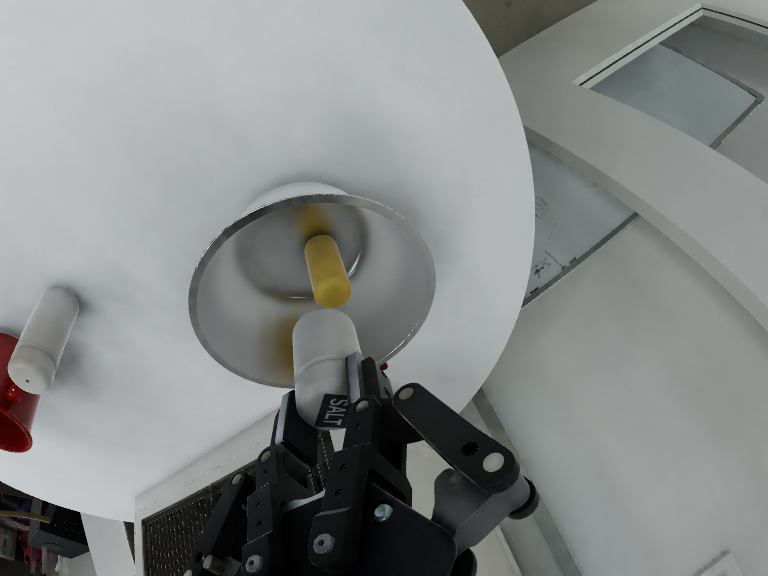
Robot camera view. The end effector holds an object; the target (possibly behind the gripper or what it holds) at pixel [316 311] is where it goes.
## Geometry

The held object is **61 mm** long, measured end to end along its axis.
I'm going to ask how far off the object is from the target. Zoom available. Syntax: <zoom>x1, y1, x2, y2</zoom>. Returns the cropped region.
<zoom>20, 30, 480, 490</zoom>
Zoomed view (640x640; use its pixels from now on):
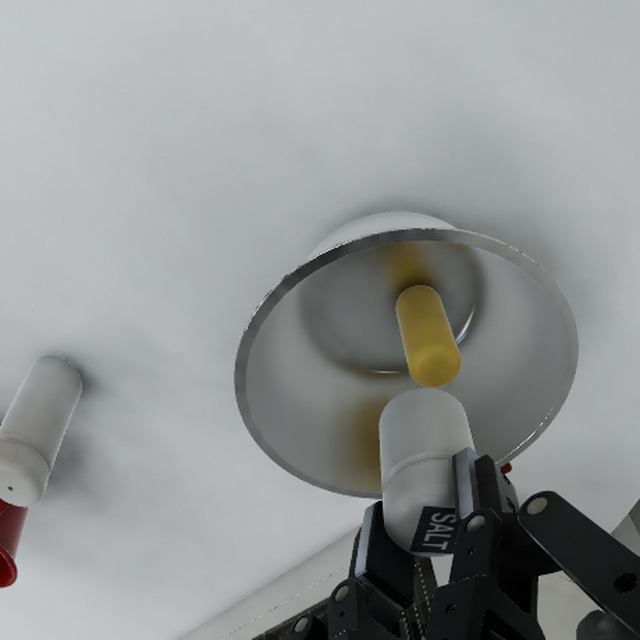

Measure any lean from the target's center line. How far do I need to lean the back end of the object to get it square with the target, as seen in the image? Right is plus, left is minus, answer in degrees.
4°

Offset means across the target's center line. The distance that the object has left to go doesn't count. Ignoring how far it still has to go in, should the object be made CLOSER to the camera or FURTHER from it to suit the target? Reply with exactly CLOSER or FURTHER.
CLOSER

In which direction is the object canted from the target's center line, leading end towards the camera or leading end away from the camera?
away
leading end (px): (422, 420)
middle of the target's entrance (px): (412, 391)
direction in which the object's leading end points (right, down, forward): [-0.21, -0.53, 0.82]

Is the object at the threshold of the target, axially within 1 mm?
no
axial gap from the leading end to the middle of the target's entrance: 11.6 mm
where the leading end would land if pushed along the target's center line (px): (418, 402)
